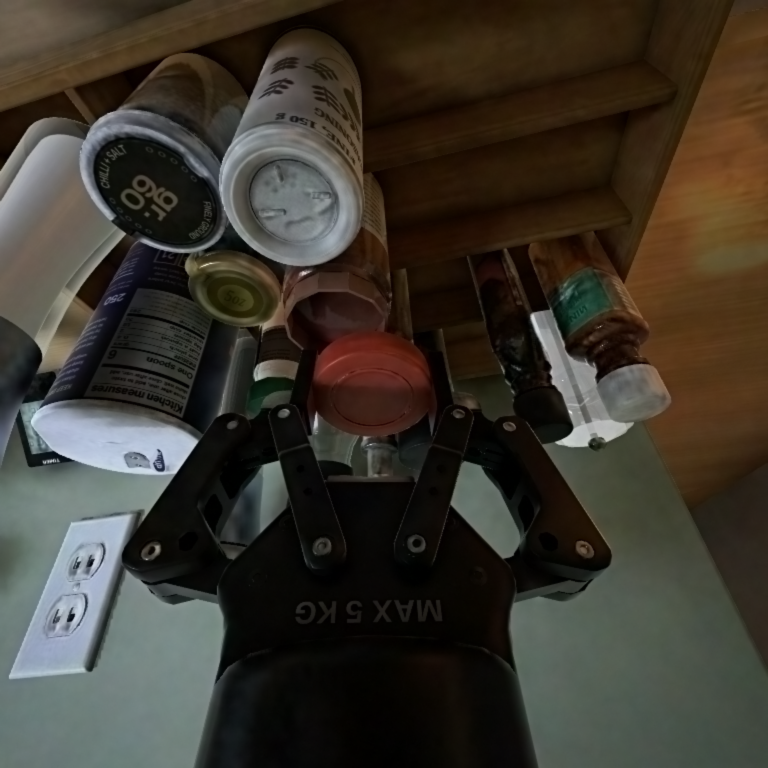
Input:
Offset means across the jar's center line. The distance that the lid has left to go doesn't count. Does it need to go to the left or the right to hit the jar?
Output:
left
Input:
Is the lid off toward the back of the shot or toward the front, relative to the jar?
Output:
Toward the back
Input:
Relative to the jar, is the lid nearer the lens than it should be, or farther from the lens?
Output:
Farther
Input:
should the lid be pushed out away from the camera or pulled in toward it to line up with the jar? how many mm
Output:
pulled in toward the camera, 14.8 mm
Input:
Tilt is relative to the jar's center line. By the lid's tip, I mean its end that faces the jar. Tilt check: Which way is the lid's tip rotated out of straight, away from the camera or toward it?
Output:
The tip is rotated 12° away from the camera.
